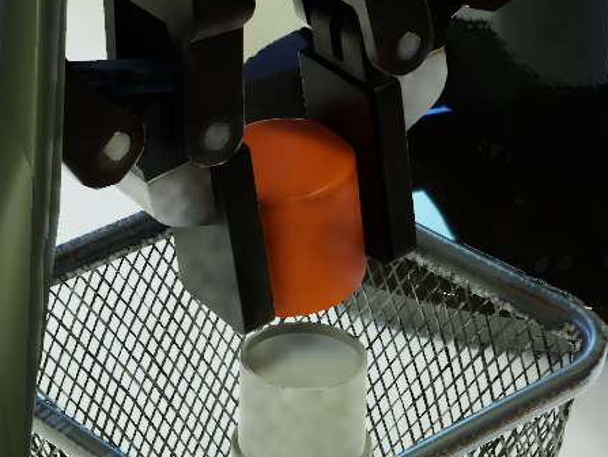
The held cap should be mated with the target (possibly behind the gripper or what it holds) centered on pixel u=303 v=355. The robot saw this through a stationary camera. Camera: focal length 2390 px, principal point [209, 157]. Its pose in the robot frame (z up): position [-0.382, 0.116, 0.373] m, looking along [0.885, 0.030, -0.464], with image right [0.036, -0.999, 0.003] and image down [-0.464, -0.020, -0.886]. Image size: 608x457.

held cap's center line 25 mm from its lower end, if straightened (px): [293, 149]
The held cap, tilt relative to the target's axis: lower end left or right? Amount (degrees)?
right, 5.9°
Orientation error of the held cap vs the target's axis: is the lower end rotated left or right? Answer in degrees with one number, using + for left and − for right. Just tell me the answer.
-5.9
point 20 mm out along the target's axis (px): [306, 262]
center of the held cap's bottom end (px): [290, 271]
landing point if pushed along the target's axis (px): [289, 357]
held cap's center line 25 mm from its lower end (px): [278, 159]
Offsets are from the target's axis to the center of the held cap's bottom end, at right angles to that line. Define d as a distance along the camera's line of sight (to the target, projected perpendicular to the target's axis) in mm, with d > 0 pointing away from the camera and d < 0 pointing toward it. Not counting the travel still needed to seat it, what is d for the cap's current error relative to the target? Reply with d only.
-1.1
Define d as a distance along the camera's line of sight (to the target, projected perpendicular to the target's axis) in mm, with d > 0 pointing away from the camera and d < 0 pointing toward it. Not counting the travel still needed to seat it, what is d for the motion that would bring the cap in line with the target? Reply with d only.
1.1
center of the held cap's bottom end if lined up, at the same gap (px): [305, 268]
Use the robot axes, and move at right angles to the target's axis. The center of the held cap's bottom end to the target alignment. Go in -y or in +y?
-y
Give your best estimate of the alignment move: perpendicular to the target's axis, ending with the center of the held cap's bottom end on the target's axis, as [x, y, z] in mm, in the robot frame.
[1.0, -2.7, 0.0]
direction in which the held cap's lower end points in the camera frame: [0.11, 0.82, 0.56]
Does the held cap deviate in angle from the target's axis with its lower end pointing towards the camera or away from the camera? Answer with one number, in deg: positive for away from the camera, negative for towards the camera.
7.1
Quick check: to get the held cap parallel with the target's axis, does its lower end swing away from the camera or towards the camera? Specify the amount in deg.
towards, 7.1°
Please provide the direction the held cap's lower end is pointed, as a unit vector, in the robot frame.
[0.12, -0.10, -0.99]
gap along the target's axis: 18.6 mm
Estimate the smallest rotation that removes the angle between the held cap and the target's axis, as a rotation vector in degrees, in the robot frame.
[6, 7, 0]
